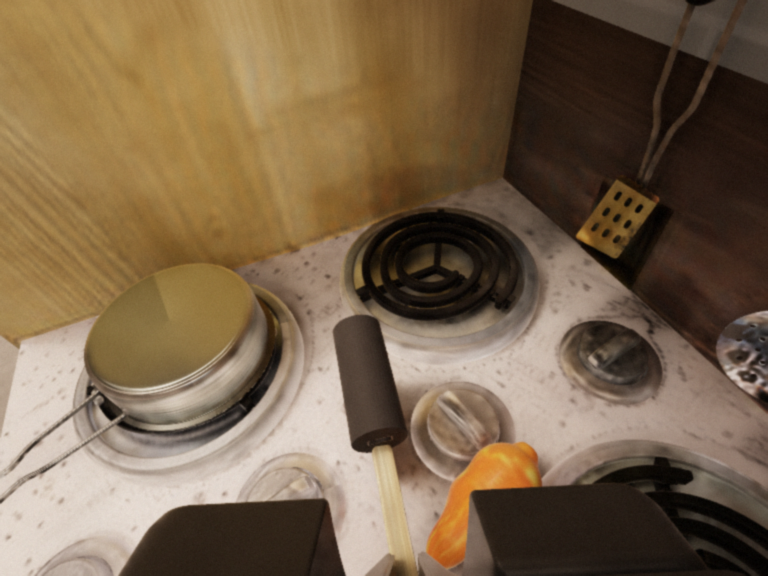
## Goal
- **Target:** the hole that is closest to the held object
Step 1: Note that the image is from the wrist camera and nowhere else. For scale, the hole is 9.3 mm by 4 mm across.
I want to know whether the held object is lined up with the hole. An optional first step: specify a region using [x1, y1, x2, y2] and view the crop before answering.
[330, 420, 430, 520]
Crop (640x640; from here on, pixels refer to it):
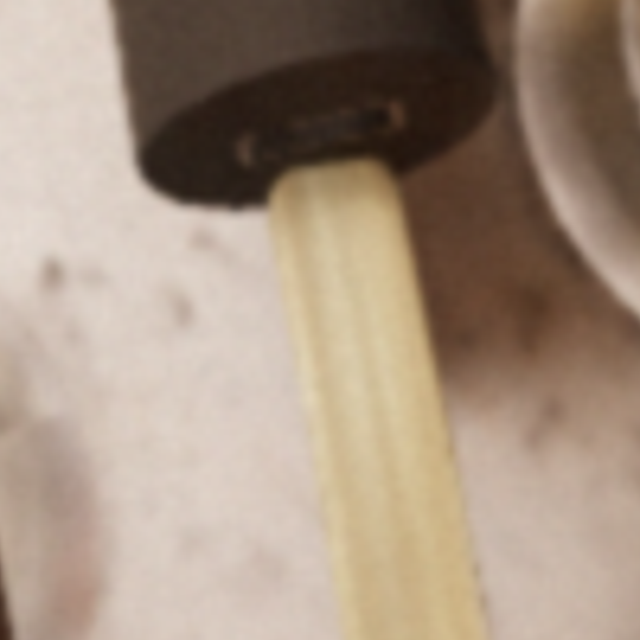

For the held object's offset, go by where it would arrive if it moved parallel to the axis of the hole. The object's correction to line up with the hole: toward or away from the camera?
Toward

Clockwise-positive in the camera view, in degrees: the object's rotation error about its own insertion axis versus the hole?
10°

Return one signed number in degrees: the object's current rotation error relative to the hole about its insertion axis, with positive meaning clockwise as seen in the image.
10

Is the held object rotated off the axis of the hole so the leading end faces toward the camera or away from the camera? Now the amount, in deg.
0°

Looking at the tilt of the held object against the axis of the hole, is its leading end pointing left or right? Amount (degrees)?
right, 1°

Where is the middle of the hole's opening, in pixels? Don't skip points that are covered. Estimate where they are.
(320, 132)

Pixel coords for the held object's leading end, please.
(328, 173)

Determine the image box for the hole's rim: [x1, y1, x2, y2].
[244, 102, 395, 161]

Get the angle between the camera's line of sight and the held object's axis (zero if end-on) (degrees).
70°

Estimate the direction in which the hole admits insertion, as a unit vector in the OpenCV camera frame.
[-0.21, -0.73, 0.65]

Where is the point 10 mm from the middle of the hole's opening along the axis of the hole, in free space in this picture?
(354, 295)

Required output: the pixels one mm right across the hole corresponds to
16.2

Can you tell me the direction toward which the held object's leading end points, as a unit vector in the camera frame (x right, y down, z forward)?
[-0.20, -0.74, 0.65]

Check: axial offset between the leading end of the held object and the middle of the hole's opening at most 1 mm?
yes

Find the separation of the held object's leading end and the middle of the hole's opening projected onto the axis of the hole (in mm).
0.7 mm

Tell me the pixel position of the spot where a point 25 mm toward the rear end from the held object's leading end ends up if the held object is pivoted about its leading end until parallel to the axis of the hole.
(418, 601)

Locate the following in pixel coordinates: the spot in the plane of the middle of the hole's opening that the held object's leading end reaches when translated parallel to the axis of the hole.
(326, 162)

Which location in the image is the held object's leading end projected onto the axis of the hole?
(322, 143)
